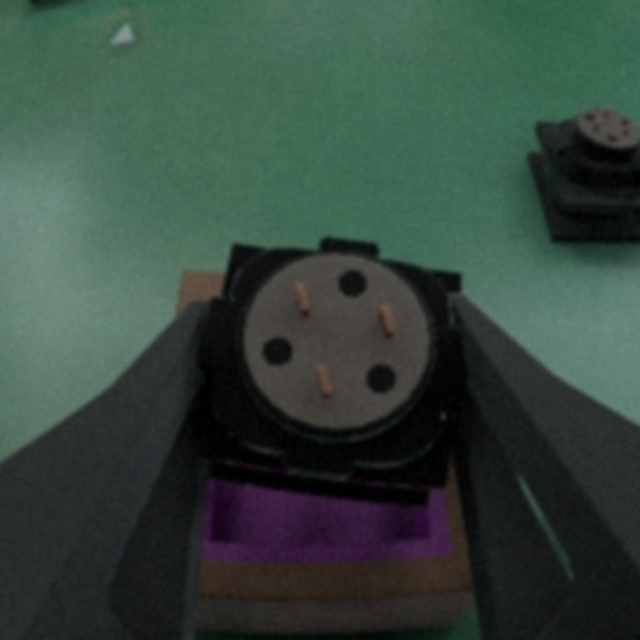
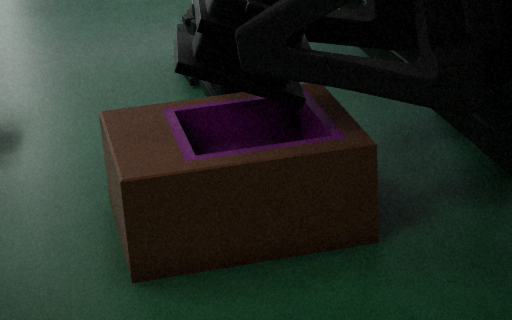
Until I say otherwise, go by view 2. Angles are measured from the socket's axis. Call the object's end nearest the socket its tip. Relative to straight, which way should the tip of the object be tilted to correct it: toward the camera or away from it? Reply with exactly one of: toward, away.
away

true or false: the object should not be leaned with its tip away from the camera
false

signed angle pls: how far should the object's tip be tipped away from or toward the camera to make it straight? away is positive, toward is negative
+3°

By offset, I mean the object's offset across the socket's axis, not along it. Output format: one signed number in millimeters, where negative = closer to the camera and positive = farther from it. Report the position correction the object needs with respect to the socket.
-2

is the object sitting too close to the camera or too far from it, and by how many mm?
too far from the camera, 2 mm

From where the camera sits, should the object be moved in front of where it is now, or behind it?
in front

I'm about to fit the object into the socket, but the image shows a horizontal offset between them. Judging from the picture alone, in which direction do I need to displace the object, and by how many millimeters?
Right, 4 mm.

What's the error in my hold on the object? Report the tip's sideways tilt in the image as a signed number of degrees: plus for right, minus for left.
-21°

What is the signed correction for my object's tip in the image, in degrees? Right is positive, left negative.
21°

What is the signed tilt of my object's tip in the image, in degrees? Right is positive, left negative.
-21°
